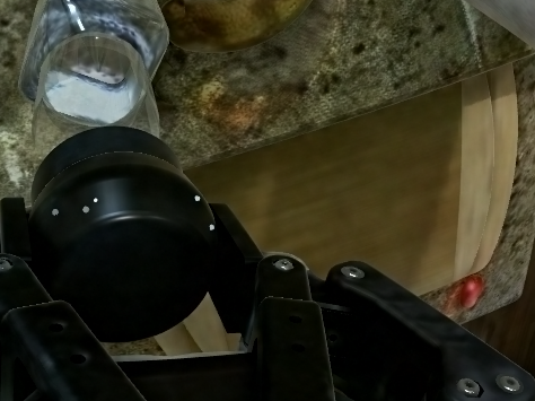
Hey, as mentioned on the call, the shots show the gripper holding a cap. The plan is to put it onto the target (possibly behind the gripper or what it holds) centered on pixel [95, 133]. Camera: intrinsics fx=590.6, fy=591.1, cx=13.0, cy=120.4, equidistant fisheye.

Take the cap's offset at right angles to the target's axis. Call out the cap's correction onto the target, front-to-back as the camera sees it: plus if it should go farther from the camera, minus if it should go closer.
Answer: -6.4 mm

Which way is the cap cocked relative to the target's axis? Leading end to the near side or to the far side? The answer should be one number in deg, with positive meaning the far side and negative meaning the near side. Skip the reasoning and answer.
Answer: +1

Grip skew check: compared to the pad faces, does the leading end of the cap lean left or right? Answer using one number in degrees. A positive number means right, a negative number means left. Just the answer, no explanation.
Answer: 0

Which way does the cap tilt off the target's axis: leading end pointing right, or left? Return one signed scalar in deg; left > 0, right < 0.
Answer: +5

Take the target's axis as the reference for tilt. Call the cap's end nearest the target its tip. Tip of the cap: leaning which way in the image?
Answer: Left
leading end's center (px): [108, 194]
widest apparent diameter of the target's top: 123 px
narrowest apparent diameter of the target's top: 108 px
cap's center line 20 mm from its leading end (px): [117, 234]
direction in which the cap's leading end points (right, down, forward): [0.01, -0.45, 0.89]
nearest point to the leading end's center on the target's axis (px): [97, 177]
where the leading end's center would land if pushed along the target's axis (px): [105, 148]
